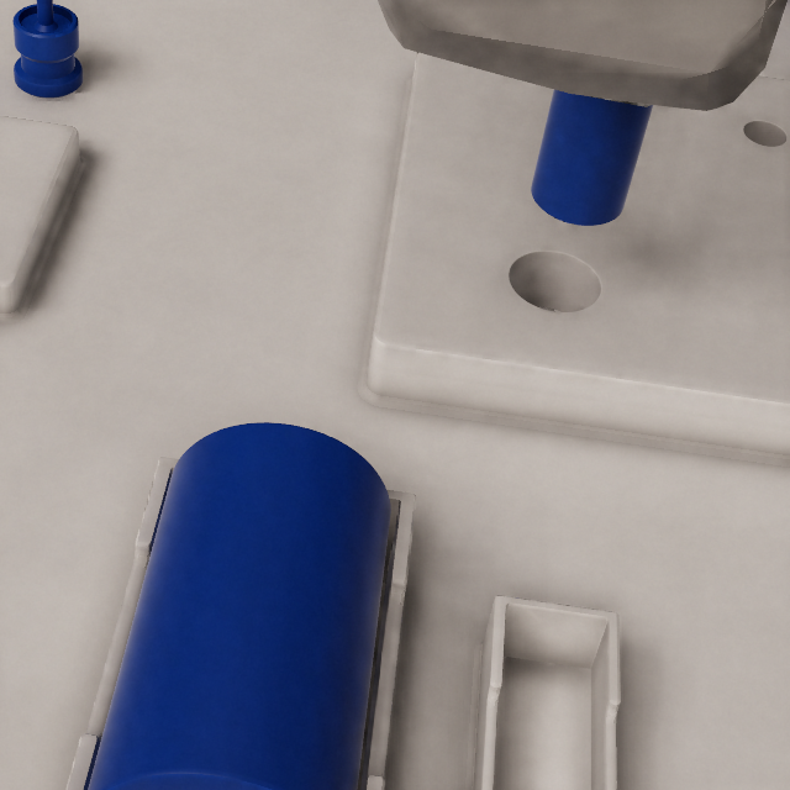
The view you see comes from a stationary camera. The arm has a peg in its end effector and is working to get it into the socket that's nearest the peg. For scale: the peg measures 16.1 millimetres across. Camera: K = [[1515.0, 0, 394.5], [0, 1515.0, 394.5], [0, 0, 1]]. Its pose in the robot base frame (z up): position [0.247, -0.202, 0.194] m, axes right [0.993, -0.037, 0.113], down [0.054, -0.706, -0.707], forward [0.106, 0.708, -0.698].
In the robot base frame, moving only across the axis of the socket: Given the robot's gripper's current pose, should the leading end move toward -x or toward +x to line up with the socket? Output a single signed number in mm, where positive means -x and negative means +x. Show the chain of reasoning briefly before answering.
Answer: Move to the right ≈ -0.2 mm, along [0.96, -0.26, 0.00]
Move away from the viewer ≈ 2.9 mm, along [0.26, 0.96, 0.00]
x: -0.2 × 0.96 + 2.9 × 0.26 = 0.6 mm
Answer: -0.6
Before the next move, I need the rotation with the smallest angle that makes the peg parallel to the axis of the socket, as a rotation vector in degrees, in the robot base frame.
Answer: [0, -1, 0]
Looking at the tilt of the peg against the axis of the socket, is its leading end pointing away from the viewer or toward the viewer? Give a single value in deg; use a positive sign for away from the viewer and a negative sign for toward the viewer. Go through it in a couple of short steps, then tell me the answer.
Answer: If it were straight, the peg would be seen about 54° from end-on
It's seen about 54° from end-on
Its top leans 54 - 54 = 0°
Answer: 0
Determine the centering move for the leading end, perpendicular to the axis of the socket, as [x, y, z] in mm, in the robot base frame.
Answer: [0.6, 2.9, 0.0]
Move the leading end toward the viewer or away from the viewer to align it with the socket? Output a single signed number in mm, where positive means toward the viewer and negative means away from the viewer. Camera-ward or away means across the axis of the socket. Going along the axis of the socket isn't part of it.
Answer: -2.9
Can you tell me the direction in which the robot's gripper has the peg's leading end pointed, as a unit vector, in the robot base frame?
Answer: [-0.01, 0.00, -1.00]
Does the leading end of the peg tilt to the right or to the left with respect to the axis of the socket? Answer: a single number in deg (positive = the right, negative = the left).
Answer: -1
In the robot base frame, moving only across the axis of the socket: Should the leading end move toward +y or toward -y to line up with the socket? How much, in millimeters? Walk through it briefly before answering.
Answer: Move to the right ≈ -0.2 mm, along [0.96, -0.26, 0.00]
Move away from the viewer ≈ 2.9 mm, along [0.26, 0.96, 0.00]
y: -0.2 × -0.26 + 2.9 × 0.96 = 2.8 mm
Answer: 2.8 mm +y
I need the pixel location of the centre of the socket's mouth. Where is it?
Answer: (555, 280)
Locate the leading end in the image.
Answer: (577, 198)
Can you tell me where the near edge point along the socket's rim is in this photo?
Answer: (548, 309)
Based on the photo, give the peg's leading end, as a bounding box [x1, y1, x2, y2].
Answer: [530, 169, 623, 227]
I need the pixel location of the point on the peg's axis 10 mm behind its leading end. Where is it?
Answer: (589, 150)
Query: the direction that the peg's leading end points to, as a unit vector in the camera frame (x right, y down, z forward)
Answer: [-0.12, 0.70, 0.70]
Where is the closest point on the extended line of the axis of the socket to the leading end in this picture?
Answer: (578, 187)
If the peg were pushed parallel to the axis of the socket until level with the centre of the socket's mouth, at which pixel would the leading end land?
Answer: (554, 290)
